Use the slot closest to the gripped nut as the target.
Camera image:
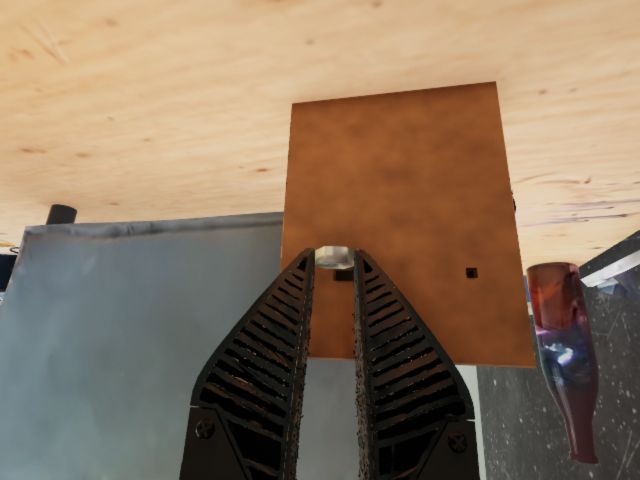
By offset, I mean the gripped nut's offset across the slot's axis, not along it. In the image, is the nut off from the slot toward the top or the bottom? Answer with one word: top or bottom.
bottom
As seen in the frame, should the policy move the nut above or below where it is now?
Above
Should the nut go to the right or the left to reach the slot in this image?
The right
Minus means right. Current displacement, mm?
0.9 mm
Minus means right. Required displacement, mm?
-0.9 mm
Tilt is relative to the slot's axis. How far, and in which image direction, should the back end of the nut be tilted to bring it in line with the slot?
11° to the left
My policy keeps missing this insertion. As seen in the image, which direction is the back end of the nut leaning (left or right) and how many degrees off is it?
Right, 11 degrees
